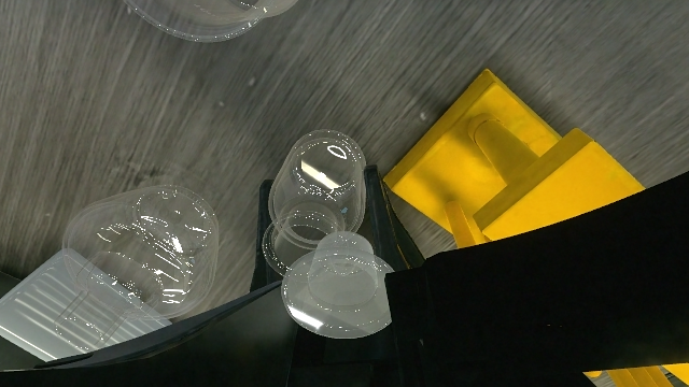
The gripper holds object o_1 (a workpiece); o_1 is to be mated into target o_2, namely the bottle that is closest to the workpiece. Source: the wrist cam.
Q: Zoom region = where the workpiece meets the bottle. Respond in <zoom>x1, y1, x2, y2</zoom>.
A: <zoom>250, 140, 480, 370</zoom>
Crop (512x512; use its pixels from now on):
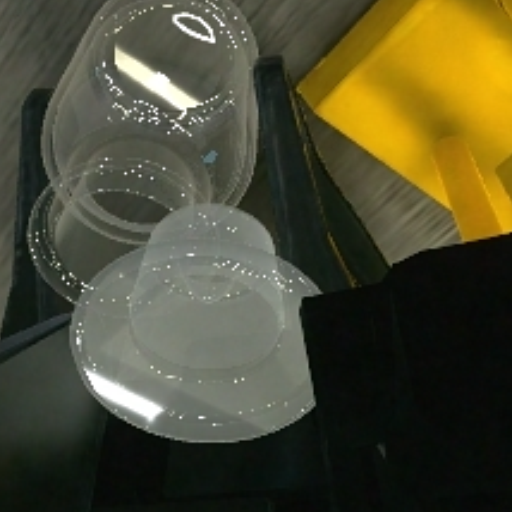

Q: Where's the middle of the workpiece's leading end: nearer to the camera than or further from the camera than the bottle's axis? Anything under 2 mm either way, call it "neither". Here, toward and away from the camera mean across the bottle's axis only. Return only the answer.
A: nearer

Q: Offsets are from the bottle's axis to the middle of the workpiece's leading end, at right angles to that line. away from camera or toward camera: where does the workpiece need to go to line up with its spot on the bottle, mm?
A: away from camera, 3.8 mm
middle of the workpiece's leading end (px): (211, 254)
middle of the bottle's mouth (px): (122, 249)
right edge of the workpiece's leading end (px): (274, 264)
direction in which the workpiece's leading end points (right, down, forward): [0.05, -0.50, 0.86]
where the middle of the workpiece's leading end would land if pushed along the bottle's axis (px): (211, 248)
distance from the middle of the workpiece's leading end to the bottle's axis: 15.4 mm
